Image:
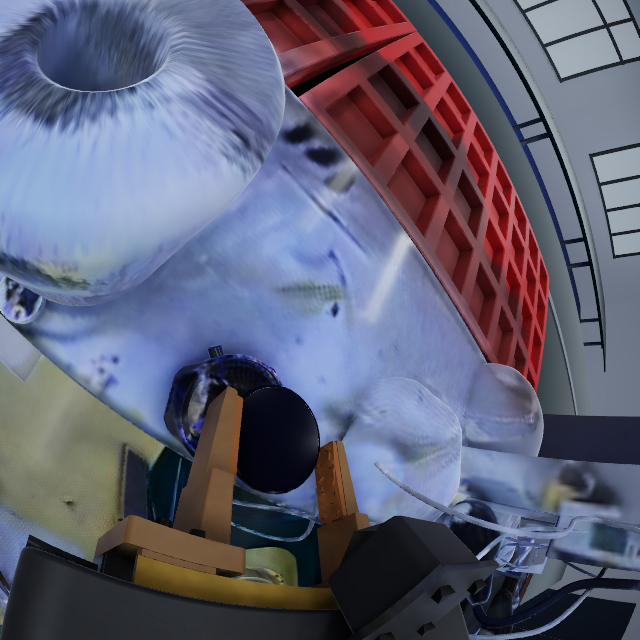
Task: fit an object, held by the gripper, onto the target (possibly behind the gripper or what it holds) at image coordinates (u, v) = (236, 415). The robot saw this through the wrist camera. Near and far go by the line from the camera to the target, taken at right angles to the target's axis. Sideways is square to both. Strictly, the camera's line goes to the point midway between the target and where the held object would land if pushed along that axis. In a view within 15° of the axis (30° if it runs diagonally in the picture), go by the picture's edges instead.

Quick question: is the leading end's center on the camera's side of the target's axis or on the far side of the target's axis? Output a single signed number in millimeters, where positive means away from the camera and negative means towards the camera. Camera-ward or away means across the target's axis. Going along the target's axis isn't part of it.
15.8

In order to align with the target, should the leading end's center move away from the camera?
No

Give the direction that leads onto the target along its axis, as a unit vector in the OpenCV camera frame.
[-0.62, 0.07, 0.78]

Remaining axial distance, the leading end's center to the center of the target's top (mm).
7.8 mm

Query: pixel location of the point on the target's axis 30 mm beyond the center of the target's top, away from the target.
[274, 431]

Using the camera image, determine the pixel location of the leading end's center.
[274, 439]

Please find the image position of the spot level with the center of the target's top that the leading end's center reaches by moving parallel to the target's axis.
[264, 434]
